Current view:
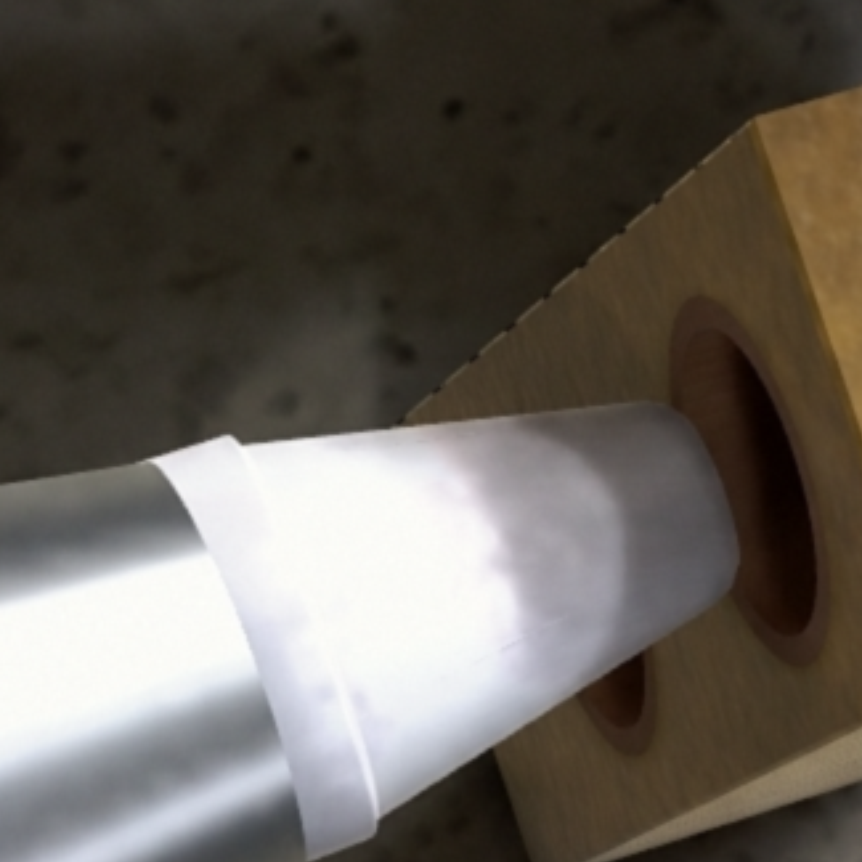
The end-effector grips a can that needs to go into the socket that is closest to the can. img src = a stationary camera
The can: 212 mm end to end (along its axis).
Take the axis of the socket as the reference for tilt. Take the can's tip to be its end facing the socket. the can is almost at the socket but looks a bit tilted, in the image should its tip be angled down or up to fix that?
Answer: its tip should be angled down.
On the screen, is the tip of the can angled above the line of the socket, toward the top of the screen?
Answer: Yes
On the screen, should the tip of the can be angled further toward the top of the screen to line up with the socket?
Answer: No
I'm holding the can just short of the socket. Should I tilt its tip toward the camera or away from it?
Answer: Away from the camera.
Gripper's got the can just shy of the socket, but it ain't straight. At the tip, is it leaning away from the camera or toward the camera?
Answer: Toward
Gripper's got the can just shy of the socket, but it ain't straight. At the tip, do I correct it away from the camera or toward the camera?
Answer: Away
